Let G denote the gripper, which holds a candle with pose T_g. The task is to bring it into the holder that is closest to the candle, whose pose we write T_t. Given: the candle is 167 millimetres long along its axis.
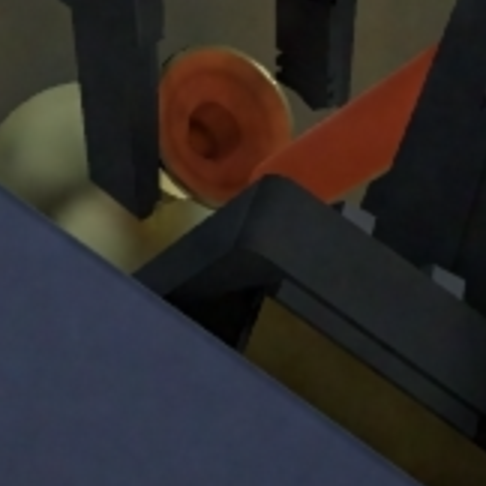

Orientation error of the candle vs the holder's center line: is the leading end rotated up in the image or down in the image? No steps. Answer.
down

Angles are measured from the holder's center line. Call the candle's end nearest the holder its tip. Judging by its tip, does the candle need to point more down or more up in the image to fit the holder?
up

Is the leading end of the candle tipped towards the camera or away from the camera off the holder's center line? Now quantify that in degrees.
2° away

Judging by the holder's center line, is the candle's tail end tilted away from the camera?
no

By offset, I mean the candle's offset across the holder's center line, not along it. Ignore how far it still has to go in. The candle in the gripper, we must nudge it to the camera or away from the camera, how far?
Away from the camera, 10.6 mm.

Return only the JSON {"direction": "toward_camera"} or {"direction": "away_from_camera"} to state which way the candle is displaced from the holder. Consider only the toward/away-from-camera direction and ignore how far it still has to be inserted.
{"direction": "toward_camera"}

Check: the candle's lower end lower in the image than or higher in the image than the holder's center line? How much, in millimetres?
16.0 mm lower

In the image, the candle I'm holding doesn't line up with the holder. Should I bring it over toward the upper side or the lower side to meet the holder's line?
upper
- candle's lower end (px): (274,194)
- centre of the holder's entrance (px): (225,123)
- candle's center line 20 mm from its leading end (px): (328,160)
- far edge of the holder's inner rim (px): (276,92)
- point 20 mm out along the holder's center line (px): (272,89)
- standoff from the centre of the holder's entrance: 18.6 mm
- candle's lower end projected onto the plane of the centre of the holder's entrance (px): (227,220)
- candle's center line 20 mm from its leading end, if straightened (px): (333,161)
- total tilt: 3°
